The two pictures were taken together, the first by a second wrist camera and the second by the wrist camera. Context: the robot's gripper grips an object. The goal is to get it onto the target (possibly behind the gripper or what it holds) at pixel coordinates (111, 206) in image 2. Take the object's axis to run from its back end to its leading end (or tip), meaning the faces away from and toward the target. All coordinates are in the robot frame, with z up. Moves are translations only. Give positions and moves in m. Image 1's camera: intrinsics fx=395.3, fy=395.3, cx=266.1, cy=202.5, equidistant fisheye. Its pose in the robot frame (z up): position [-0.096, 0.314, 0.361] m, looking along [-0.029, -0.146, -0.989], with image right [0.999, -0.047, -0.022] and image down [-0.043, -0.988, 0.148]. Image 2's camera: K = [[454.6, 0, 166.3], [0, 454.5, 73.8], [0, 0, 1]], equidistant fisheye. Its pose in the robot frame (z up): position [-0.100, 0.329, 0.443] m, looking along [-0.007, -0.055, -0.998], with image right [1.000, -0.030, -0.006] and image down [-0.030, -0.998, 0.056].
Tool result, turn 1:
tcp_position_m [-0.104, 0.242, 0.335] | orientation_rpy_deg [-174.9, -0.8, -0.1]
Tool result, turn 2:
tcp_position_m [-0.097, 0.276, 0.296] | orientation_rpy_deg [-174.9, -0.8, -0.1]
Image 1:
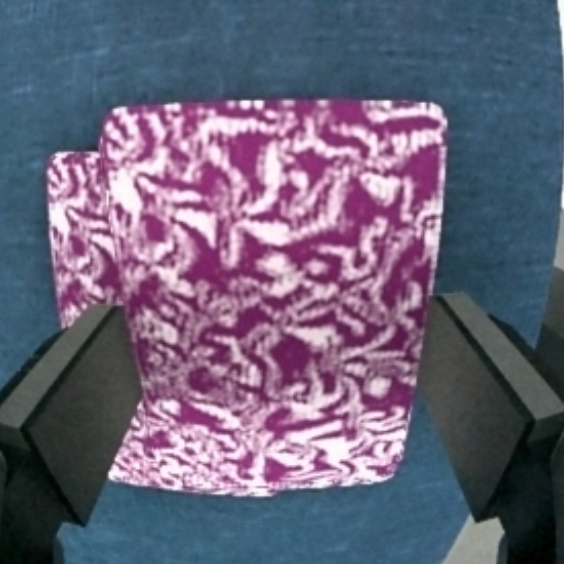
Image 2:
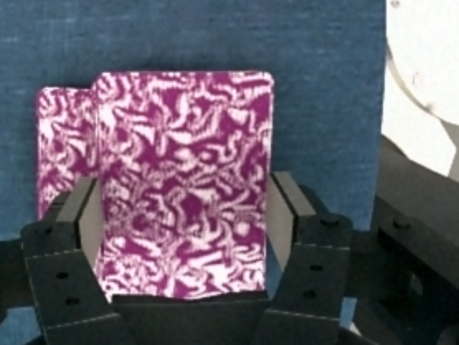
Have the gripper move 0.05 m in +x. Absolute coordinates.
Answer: [-0.047, 0.276, 0.296]
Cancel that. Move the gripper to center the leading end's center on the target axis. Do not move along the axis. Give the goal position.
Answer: [-0.124, 0.269, 0.296]
